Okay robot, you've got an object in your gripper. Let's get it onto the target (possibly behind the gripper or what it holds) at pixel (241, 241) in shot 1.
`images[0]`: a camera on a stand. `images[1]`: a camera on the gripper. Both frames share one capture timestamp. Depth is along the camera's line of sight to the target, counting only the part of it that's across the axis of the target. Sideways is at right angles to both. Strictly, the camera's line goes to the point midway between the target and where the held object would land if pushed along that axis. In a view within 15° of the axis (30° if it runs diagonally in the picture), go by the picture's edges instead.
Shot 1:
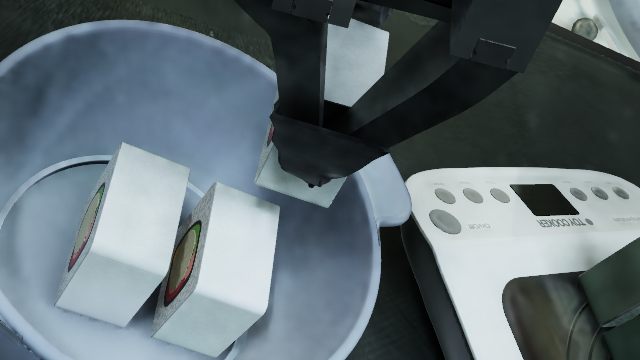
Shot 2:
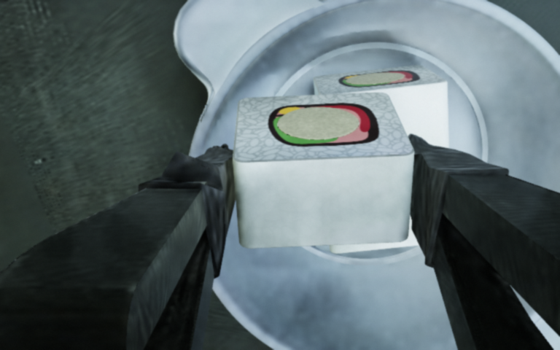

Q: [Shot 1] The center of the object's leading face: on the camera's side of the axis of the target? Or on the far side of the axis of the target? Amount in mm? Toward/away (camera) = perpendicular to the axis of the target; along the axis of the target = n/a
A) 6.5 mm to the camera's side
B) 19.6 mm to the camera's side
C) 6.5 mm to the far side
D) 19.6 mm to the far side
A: D
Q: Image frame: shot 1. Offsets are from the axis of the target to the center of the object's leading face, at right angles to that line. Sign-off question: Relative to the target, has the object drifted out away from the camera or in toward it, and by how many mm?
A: Out away from the camera, 19.6 mm
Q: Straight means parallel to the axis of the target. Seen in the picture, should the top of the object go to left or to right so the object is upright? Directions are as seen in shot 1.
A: right
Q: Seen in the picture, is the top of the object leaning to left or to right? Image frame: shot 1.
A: left
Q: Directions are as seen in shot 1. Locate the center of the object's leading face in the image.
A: (251, 172)
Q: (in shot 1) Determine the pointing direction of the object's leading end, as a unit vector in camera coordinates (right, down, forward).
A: [-0.33, 0.57, 0.75]
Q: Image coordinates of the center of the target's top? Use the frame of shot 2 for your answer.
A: (385, 124)
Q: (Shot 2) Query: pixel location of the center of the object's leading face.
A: (310, 141)
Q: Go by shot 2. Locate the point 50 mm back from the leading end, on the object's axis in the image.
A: (326, 235)
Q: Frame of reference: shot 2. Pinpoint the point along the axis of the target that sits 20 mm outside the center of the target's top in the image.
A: (398, 142)
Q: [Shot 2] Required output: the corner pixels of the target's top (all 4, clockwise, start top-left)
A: (321, 95), (445, 81), (447, 152), (328, 166)
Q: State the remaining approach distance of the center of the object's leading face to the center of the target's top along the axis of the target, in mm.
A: 3.6 mm
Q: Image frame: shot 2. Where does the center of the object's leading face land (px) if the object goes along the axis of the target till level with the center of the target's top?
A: (310, 138)
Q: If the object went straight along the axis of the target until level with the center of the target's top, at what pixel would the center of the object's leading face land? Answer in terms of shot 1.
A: (246, 178)
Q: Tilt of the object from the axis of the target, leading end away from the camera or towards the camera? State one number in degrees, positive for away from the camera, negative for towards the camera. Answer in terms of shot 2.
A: -9.1
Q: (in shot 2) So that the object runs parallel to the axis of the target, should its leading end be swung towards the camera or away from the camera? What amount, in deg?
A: Away, 9.1 degrees
